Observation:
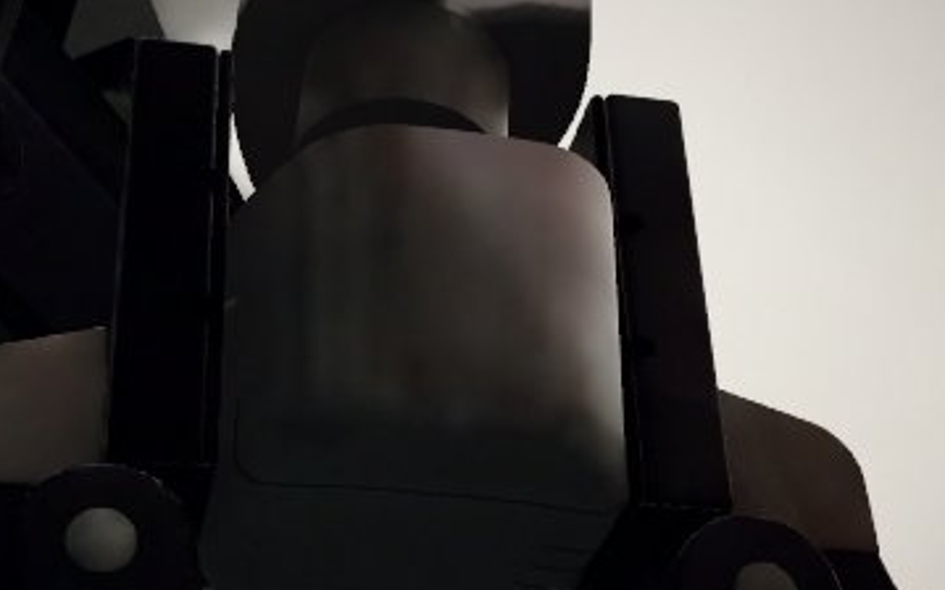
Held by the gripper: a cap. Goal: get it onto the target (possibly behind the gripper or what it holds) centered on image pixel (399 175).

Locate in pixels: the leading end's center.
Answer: [401, 285]
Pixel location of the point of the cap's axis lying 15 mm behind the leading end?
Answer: [400, 464]
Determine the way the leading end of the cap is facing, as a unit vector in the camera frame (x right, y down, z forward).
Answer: [0.00, -0.88, 0.48]
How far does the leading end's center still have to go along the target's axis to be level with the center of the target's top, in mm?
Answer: 14.1 mm
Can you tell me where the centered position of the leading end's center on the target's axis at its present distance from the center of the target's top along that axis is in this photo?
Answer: [390, 307]
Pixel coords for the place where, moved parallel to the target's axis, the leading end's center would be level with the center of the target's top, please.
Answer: [410, 152]
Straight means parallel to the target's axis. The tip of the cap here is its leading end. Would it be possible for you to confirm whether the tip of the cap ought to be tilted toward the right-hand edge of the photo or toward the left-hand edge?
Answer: It ought to be tilted toward the right-hand edge.
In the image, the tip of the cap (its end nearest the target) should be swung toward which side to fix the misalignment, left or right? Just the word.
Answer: right
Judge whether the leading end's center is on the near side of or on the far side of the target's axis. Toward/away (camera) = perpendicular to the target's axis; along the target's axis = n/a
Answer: Near side
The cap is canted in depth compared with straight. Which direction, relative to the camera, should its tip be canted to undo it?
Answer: Away from the camera
